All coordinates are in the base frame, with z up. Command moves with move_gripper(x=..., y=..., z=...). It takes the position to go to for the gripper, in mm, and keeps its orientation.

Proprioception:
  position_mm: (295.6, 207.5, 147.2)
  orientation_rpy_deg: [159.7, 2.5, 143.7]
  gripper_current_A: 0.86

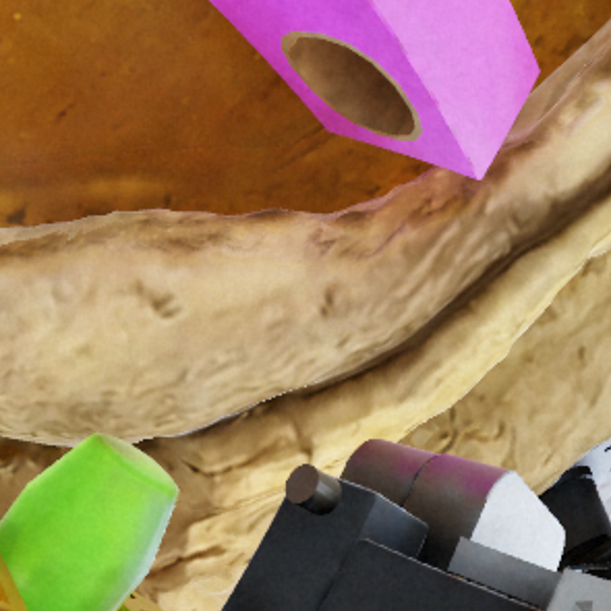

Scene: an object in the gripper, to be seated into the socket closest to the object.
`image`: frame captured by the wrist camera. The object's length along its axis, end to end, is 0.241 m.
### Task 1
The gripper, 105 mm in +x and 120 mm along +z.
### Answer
move_gripper(x=400.6, y=207.5, z=267.2)
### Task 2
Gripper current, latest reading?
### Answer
0.86 A
